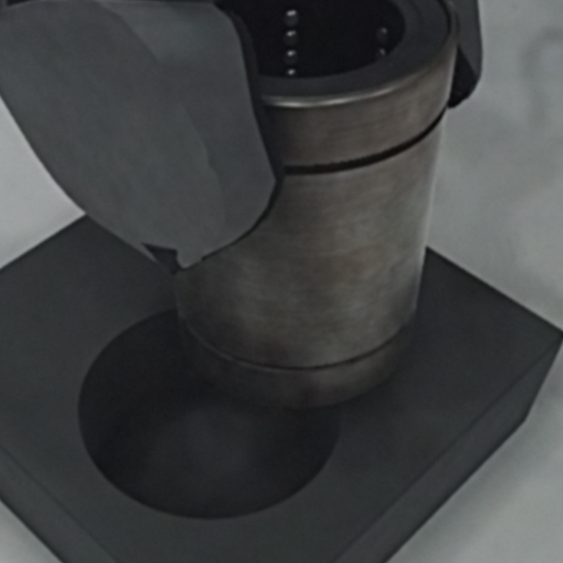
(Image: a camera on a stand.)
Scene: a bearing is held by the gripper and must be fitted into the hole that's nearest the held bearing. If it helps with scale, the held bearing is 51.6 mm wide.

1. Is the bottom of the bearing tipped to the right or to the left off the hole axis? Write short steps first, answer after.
Bottom at (294, 322)
50 mm back along its center line: (298, 124)
If it were straight, that would be at (314, 139)
The difference has a component of 15.4 px to the left
At about 5.53 px/mm, that's 15.4 / 5.53 = 2.8 mm
Its tail end leans asin(2.8 / 50) = 3° that way, so its bottom points to the right
Answer: Right
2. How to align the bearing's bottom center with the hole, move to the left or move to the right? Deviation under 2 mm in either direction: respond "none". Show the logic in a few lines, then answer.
Bottom at (294, 322), hole at (210, 402)
Gap along the axis ≈ 3.5 mm
Pushed straight in, it lands at (293, 332)
Its miss has a component of 79.6 px to the right
Scale that way ≈ 4.51 px/mm
Offset = 79.6 / 4.51 = 17.6 mm
Answer: Left
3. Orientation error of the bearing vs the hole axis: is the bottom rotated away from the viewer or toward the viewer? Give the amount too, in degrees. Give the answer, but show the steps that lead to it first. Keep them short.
If it were straight, the bearing would be seen about 41° from end-on
It's seen about 46° from end-on
Its tail end leans 46 - 41 = 5° away from the viewer, so its bottom points toward the viewer
Answer: 5 deg toward
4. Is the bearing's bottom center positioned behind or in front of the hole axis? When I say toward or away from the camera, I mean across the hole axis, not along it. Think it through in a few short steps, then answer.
Bottom at (294, 322), hole at (210, 402)
Gap along the axis ≈ 3.5 mm
Pushed straight in, it lands at (293, 332)
Its miss has a component of 74.2 px away from the viewer
Scale that way ≈ 3.54 px/mm
Offset = 74.2 / 3.54 = 21.0 mm
Answer: Behind
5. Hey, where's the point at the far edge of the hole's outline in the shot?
(218, 304)
